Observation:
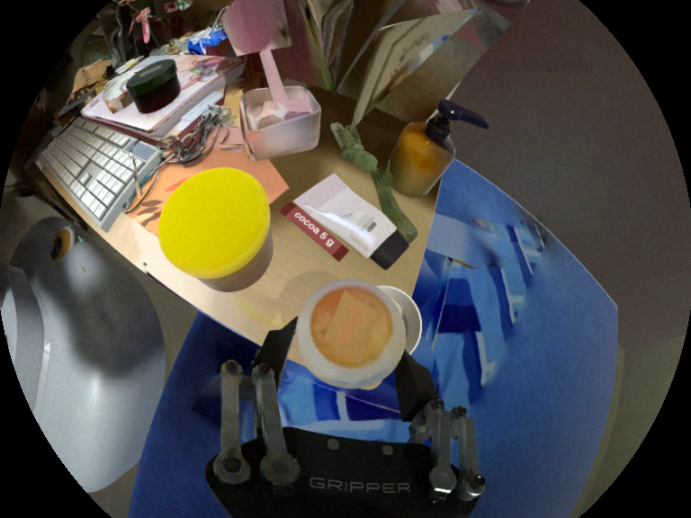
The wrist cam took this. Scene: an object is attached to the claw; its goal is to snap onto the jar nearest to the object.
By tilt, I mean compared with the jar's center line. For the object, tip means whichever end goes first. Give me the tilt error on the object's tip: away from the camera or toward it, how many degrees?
Toward the camera, 4°

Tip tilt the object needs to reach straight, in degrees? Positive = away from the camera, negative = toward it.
+4°

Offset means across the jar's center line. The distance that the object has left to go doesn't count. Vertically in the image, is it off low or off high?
Low

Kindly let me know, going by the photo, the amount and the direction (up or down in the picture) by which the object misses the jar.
Down, 1 mm

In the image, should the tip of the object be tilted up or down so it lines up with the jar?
up

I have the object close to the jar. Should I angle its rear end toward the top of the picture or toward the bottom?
Bottom

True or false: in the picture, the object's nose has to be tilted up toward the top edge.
True

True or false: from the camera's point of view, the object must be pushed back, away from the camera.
True
